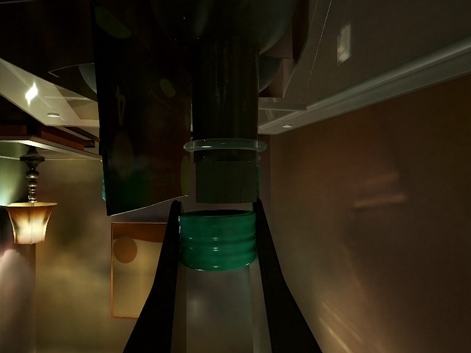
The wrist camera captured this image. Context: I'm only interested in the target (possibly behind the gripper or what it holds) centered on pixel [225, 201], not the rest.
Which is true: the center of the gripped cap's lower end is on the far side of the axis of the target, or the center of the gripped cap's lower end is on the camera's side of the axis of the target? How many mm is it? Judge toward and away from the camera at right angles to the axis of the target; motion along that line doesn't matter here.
Hard to tell from this view: probably between 1.0 mm to the far side and 21.0 mm to the far side. I'd look again from closer, or from another side.

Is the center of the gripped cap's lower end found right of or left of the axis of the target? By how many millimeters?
2.9 mm left

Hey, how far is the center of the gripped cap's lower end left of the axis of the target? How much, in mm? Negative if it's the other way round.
2.9
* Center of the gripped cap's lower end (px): x=217, y=212
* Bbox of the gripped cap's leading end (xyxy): [178, 209, 255, 216]
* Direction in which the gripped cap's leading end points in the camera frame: [-0.03, -1.00, 0.02]
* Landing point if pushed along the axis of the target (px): x=217, y=200
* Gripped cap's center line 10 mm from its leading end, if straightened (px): x=217, y=242
